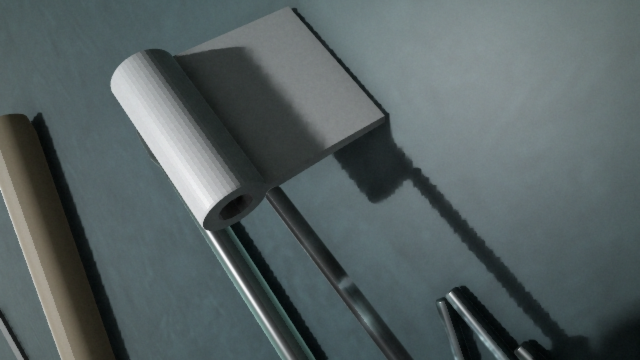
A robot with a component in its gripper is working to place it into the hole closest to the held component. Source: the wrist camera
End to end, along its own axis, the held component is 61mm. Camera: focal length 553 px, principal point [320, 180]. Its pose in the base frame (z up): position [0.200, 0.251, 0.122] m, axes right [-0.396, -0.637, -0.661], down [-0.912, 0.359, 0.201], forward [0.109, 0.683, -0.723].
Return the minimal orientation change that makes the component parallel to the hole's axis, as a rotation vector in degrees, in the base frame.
[0, 0, -1]

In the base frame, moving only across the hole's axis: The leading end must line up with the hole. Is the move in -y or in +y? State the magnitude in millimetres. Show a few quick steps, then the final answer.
Move right ≈ -8.9 mm, along [0.22, -0.64, -0.73]
Move away from the camera ≈ 3.2 mm, along [-0.24, 0.69, -0.68]
y: -8.9 × -0.64 + 3.2 × 0.69 = 7.9 mm
=> 7.9 mm +y

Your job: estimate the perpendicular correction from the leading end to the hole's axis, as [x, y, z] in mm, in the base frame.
[-2.8, 7.9, 4.4]

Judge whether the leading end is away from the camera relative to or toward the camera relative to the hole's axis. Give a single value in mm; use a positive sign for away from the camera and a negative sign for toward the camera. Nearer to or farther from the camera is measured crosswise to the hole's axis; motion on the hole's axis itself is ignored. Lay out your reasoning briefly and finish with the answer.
Leading end at [271, 191], hole at [236, 206]
Gap along the axis ≈ 3.3 mm
Pushed straight in, it lands at [264, 180]
Its miss has a component of 5.2 px toward the camera
Scale that way ≈ 1.61 px/mm
Offset = 5.2 / 1.61 = 3.2 mm
=> -3.2

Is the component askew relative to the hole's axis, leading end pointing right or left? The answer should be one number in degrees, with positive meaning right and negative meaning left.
-1

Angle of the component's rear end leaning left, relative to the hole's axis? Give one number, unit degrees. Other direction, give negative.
-1

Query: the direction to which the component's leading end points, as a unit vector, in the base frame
[0.94, 0.34, 0.01]

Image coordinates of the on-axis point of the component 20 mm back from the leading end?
[323, 258]

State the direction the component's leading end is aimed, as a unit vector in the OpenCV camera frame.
[-0.59, -0.73, 0.33]

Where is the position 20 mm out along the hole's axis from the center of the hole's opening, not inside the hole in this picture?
[283, 274]

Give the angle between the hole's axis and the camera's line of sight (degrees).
68

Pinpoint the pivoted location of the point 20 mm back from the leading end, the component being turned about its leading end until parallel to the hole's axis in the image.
[322, 259]
